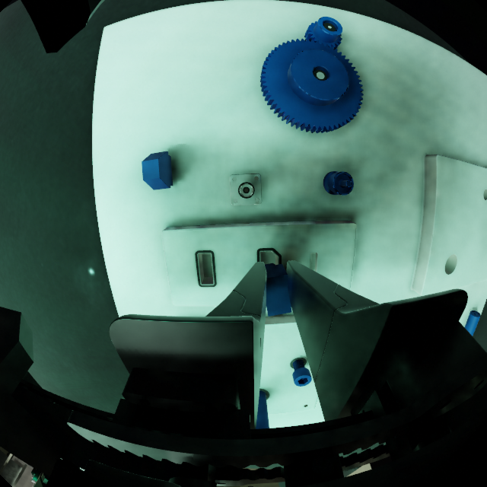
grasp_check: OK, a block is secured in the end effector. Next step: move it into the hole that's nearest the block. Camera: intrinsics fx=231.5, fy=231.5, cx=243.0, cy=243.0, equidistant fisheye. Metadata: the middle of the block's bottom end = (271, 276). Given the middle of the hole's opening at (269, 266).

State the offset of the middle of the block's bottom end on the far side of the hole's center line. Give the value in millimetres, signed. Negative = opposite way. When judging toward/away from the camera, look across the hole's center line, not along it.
+6

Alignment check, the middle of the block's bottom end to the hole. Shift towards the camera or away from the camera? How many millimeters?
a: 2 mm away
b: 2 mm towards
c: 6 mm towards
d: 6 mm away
c
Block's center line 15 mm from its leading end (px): (274, 287)
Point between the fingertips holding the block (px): (272, 271)
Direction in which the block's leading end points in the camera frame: [0.00, -0.23, 0.97]
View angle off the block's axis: 23°
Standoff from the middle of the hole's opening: 1 mm
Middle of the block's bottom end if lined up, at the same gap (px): (269, 267)
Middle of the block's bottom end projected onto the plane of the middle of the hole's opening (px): (271, 276)
